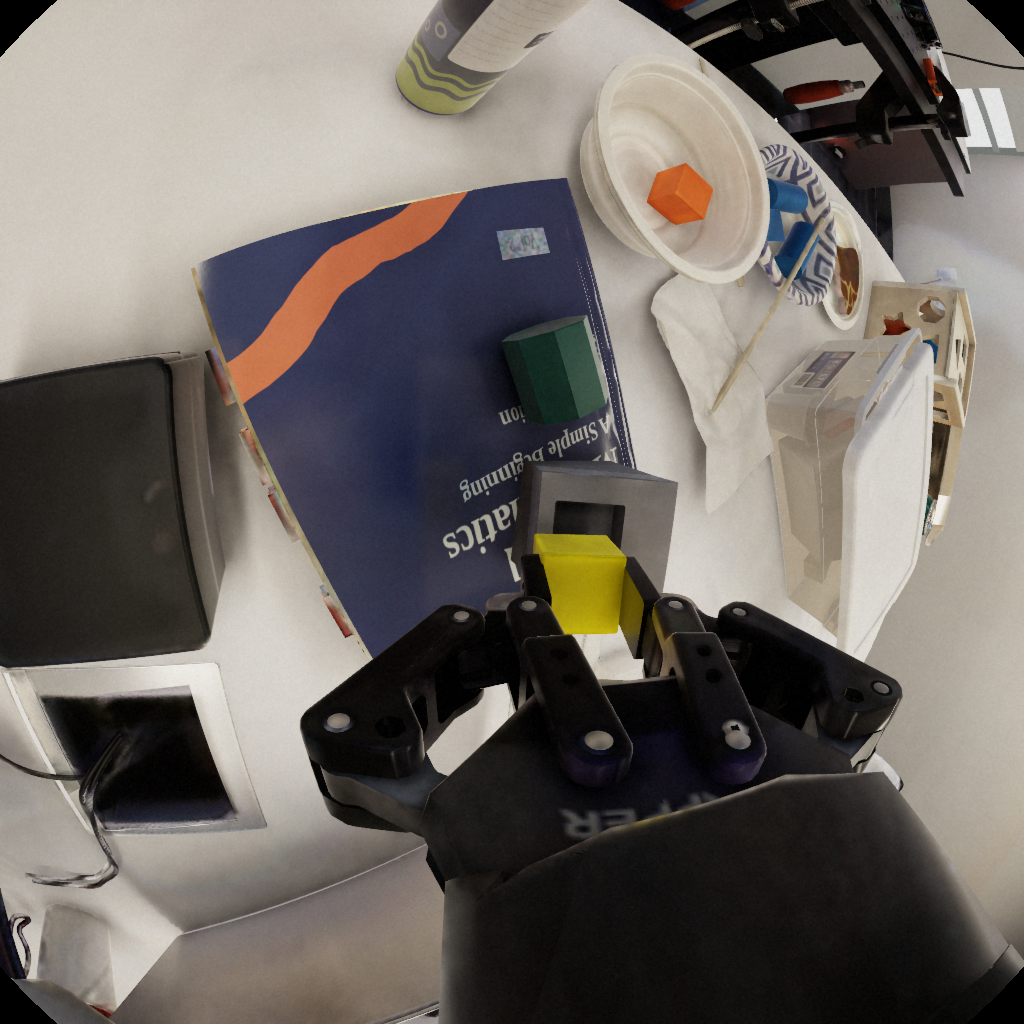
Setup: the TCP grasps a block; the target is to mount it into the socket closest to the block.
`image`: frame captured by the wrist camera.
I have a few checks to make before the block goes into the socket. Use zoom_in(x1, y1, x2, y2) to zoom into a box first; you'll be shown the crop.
zoom_in(480, 410, 700, 630)
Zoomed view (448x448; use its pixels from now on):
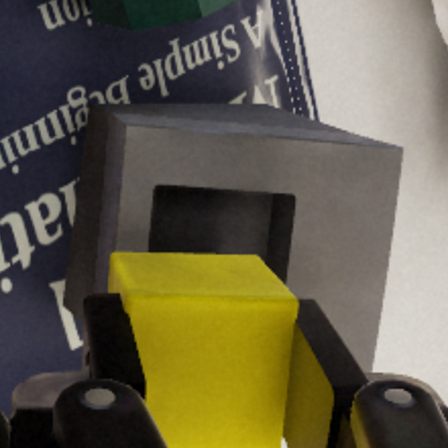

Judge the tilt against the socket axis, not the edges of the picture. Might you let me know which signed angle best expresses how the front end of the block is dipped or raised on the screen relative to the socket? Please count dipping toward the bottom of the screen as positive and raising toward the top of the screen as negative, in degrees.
-2°

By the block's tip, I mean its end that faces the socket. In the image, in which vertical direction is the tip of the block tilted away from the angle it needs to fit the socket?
Up

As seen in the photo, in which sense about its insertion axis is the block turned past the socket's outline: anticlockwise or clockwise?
anticlockwise

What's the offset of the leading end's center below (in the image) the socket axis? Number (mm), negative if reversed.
10

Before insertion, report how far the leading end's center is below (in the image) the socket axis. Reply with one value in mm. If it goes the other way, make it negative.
10

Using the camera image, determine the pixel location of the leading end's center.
x=179, y=324

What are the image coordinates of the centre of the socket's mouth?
x=218, y=261

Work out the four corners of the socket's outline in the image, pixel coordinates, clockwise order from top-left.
x=154, y=183, x=296, y=194, x=279, y=334, x=140, y=327

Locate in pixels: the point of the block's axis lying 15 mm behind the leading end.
x=193, y=350

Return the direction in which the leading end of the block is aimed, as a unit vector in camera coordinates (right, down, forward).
[-0.05, -0.21, 0.98]

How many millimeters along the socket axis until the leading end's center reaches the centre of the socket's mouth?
13 mm

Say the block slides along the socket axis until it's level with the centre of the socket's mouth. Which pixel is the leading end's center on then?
x=169, y=307

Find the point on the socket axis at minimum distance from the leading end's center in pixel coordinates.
x=232, y=275

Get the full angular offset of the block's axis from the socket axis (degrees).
2
